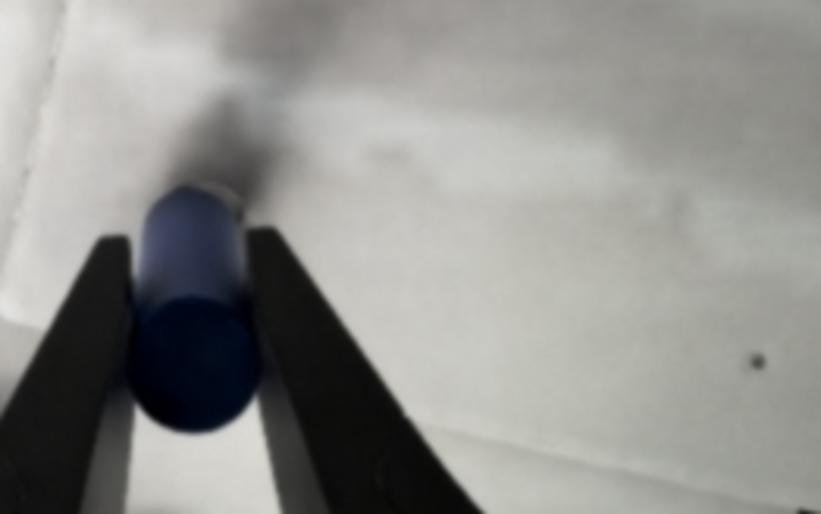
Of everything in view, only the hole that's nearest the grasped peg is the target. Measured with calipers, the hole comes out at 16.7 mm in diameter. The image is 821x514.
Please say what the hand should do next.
Tilt the grasped peg's back end 6.6° away from the camera, pivoting on its leading end. Shift the grasped peg 0.20 cm right. Then guide it straight in.

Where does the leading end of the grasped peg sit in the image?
(190, 236)

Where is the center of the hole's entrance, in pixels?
(202, 230)

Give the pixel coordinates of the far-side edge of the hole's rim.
(203, 278)

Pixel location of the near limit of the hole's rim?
(201, 181)

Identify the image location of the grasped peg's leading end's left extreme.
(141, 237)

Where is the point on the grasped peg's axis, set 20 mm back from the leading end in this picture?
(191, 278)

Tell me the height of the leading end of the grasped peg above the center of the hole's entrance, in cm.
0.25 cm

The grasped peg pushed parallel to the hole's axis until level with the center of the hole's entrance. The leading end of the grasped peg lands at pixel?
(190, 229)

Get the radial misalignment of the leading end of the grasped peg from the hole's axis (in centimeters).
0.21 cm
